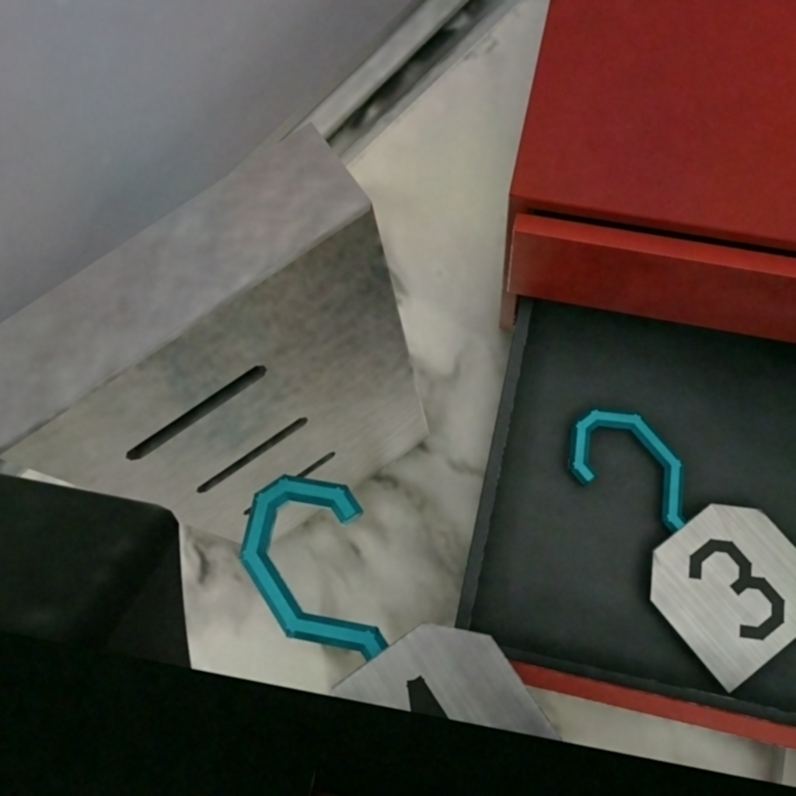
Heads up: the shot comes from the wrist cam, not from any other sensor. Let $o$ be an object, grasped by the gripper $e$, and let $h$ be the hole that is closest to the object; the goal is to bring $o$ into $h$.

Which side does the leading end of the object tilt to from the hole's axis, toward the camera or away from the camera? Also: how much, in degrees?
away, 3°
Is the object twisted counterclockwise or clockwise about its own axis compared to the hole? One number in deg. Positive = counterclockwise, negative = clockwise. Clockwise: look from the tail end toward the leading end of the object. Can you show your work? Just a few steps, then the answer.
Across its leading end, its midline runs from (248, 499) to (291, 470)
Matched to the hole, that would run from (248, 499) to (290, 470)
So it's rolled about 2° clockwise
So: -2
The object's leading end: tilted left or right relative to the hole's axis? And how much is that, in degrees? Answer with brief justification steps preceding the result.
Leading end at (269, 484)
30 mm back along its center line: (361, 627)
If it were straight, that would be at (362, 628)
The difference has a component of 0.2 px left
At about 6.0 px/mm, that's 0.2 / 6.0 = 0.0 mm
Its tail end leans asin(0.0 / 30) = 0° that way
So: 0°
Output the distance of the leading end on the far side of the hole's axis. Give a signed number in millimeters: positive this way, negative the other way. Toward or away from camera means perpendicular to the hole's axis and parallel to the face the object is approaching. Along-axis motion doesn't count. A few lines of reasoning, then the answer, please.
Leading end at (269, 484), hole at (252, 455)
Gap along the axis ≈ 5.9 mm
Pushed straight in, it lands at (252, 458)
Its miss has a component of 2.6 px away from the camera
Scale that way ≈ 1.64 px/mm
Offset = 2.6 / 1.64 = 1.6 mm
So: 1.6
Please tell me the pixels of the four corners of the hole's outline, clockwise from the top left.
(192, 490), (304, 414), (309, 421), (202, 494)
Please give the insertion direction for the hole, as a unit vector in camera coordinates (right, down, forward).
[-0.56, -0.79, 0.26]
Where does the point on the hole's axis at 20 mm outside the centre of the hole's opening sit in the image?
(312, 548)
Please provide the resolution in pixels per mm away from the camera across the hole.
1.7
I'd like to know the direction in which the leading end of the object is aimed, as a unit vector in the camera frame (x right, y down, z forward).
[-0.56, -0.77, 0.30]
